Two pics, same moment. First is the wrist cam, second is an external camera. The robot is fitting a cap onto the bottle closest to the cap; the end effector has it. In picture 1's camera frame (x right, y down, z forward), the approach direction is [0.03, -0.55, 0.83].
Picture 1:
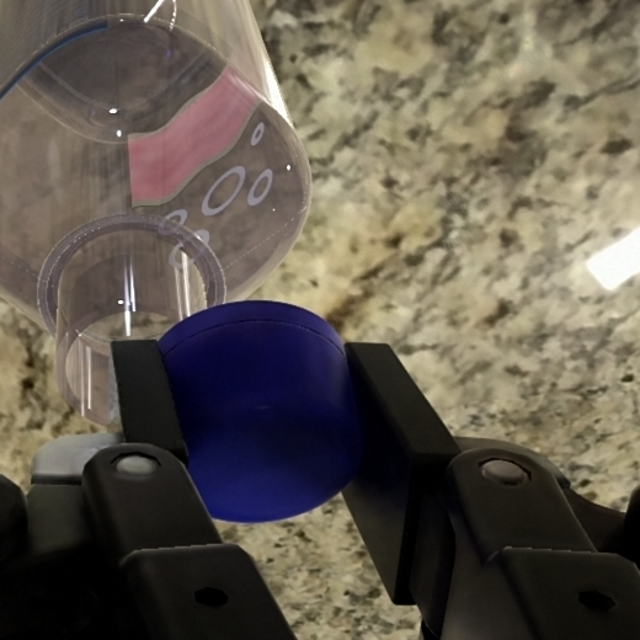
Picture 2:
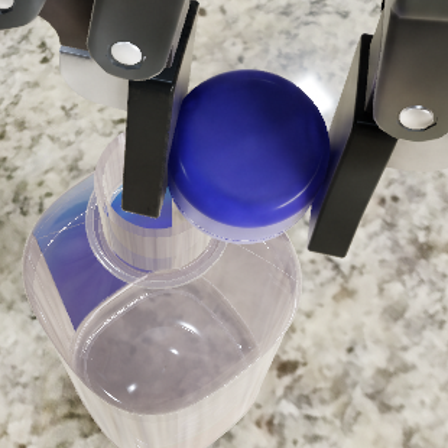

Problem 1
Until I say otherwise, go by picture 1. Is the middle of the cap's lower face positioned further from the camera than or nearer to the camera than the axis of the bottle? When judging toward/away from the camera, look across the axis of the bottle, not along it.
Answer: Nearer
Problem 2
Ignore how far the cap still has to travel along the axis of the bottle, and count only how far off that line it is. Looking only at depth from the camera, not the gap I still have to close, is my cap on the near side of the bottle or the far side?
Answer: It's on the near side.
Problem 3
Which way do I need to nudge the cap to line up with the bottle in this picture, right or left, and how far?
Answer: Left, 16.7 mm
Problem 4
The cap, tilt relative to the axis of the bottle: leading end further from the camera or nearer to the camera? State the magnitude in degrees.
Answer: Nearer, 13 degrees
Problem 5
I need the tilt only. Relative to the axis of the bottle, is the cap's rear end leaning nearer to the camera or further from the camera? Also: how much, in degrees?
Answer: Further, 13 degrees
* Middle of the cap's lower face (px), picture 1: (244, 367)
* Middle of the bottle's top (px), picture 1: (134, 368)
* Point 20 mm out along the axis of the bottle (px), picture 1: (139, 452)
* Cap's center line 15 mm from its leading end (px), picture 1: (256, 447)
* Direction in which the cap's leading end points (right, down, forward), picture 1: [0.00, -0.72, 0.69]
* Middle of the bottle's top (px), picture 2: (156, 178)
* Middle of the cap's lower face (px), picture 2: (242, 168)
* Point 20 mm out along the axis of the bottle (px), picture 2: (154, 131)
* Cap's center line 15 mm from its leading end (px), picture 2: (247, 149)
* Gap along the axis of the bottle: 4.2 mm
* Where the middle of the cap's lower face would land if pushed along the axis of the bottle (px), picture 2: (240, 177)
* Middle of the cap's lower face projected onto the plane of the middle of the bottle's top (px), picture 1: (241, 351)
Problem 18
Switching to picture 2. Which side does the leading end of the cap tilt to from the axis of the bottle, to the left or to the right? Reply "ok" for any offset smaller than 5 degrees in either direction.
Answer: ok
